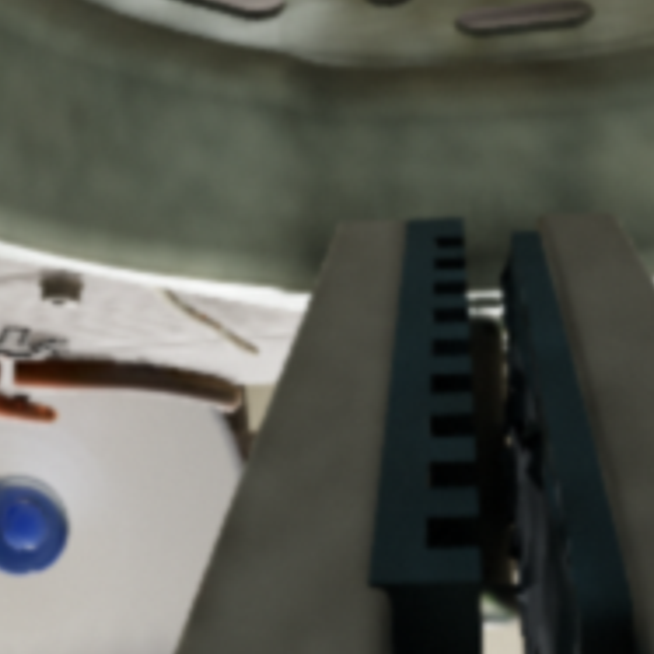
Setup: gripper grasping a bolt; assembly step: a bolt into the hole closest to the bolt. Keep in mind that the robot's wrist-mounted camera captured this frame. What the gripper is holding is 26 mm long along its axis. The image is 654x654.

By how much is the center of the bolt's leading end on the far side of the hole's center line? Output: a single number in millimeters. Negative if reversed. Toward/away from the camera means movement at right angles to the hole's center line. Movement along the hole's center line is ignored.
-3.5

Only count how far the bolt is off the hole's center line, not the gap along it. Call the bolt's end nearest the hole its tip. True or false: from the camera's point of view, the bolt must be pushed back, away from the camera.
True

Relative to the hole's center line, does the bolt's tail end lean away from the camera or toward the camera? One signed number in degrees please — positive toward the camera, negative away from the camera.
12

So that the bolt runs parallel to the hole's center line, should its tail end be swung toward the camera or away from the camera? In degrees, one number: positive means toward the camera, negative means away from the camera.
-12

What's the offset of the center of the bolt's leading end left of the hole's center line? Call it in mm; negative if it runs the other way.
0.4
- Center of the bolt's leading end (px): (478, 317)
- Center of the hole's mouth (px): (482, 303)
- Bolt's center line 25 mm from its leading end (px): (488, 612)
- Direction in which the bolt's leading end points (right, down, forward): [-0.02, -0.86, 0.50]
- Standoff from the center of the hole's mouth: 2.1 mm
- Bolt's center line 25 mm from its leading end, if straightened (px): (491, 613)
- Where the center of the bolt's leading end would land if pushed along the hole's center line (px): (476, 294)
